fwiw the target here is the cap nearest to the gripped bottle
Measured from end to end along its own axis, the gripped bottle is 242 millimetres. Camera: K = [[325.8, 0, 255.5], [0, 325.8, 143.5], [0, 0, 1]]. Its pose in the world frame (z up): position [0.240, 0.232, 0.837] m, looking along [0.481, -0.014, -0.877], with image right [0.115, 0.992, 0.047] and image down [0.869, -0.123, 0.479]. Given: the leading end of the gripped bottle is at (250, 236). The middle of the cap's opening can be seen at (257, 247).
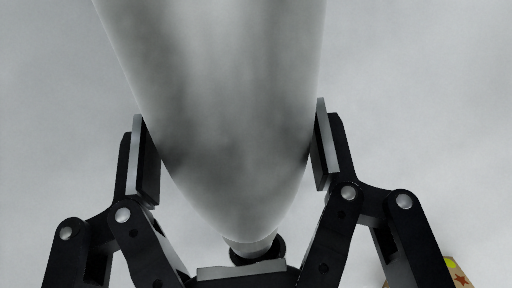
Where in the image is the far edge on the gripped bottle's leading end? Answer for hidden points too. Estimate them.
(248, 216)
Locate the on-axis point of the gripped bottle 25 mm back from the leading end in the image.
(248, 220)
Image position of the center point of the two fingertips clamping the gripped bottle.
(232, 103)
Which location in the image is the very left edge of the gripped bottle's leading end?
(228, 239)
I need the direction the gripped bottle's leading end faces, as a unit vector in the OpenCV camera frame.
[0.05, 0.65, 0.76]
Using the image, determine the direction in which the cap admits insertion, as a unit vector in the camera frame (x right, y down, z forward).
[0.09, 0.87, 0.49]
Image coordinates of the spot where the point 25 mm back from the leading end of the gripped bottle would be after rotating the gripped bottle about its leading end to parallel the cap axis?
(247, 210)
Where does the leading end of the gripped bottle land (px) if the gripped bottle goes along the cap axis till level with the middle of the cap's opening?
(252, 245)
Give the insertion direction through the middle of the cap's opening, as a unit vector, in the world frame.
[1.00, -0.03, -0.01]
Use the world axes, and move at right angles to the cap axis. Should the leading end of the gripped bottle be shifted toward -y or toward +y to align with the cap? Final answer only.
+y
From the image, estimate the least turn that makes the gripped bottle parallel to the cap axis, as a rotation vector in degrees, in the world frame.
[-1, -20, 1]
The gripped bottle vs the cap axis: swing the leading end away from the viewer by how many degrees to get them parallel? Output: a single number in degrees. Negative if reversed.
-20
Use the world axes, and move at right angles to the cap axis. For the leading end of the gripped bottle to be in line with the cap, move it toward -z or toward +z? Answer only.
+z
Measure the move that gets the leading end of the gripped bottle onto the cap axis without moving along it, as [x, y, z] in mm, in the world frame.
[0.1, 3.8, 2.0]
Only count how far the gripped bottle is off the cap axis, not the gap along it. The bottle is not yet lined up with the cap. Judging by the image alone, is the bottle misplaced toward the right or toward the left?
Toward the left
